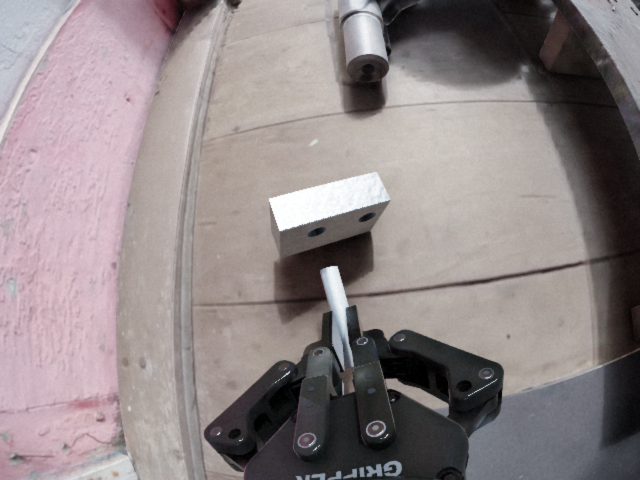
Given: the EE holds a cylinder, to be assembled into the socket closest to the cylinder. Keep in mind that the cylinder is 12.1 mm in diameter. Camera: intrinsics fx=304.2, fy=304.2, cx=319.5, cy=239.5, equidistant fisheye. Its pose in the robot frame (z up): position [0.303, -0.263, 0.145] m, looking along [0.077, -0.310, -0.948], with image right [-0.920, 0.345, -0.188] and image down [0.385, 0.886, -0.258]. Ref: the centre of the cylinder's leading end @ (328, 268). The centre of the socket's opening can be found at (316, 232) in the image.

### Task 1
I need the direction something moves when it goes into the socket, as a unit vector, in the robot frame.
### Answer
[0.00, -1.00, 0.00]
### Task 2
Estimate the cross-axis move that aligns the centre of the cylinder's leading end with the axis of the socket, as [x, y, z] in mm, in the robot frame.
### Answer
[-1.6, 0.0, 0.2]
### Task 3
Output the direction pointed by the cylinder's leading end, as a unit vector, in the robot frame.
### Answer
[-0.10, -0.99, 0.02]
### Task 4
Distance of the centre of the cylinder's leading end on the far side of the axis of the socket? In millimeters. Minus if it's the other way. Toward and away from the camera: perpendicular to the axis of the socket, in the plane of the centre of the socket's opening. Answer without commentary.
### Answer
+0.3
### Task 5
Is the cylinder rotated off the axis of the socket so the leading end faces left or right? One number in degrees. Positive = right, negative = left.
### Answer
+6
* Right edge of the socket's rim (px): (326, 228)
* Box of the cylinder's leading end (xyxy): [319, 265, 337, 271]
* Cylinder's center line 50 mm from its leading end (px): (348, 341)
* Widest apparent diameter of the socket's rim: 20 px
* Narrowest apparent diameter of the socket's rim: 7 px
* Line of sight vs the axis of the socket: 70 degrees
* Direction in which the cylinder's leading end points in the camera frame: [-0.25, -0.93, 0.28]
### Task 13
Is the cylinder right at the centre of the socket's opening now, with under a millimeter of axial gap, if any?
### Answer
No
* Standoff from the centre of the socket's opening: 26.8 mm
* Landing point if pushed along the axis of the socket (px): (314, 233)
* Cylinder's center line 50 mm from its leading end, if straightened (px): (356, 339)
